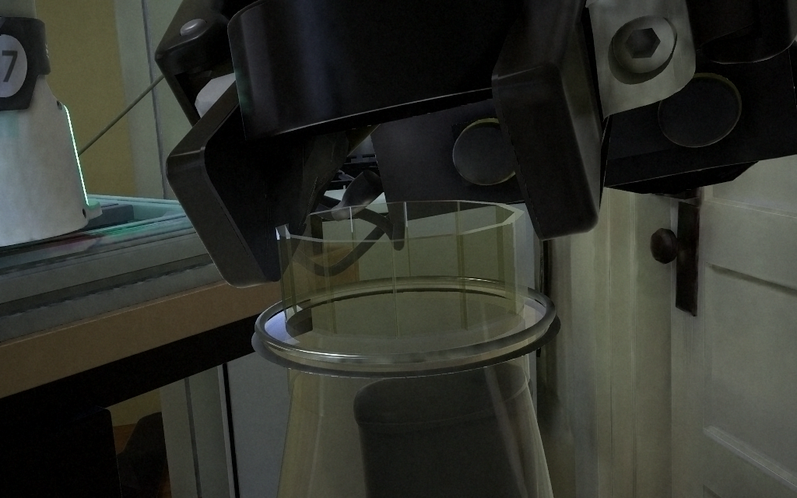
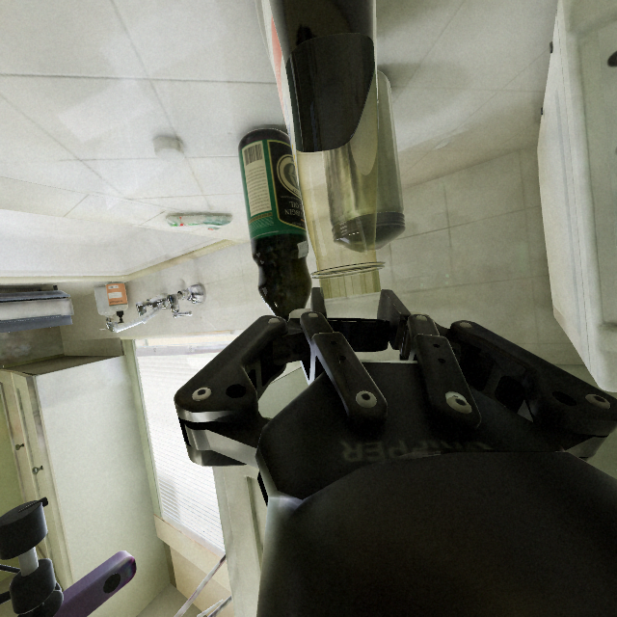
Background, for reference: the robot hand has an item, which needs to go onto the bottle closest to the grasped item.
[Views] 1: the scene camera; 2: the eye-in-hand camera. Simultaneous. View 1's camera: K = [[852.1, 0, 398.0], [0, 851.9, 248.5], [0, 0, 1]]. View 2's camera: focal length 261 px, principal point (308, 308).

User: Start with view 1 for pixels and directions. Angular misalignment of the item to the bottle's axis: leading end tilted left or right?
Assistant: right
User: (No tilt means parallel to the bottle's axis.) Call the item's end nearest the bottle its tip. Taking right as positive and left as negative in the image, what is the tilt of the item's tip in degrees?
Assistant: 9°
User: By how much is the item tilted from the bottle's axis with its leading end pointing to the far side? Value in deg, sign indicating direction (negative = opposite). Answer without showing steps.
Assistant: -5
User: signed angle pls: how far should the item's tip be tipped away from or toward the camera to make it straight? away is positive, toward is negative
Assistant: +5°
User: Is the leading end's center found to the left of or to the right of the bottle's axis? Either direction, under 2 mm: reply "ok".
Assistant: ok
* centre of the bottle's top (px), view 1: (398, 217)
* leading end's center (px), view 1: (394, 115)
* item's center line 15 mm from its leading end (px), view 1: (371, 5)
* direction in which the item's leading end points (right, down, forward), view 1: [0.21, 0.97, 0.11]
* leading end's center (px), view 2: (354, 319)
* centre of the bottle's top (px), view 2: (350, 295)
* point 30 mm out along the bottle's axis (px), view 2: (356, 345)
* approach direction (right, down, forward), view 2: [-0.14, -0.99, -0.04]
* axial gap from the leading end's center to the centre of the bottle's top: 14 mm
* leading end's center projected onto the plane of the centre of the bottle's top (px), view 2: (350, 295)
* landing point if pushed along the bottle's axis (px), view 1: (400, 217)
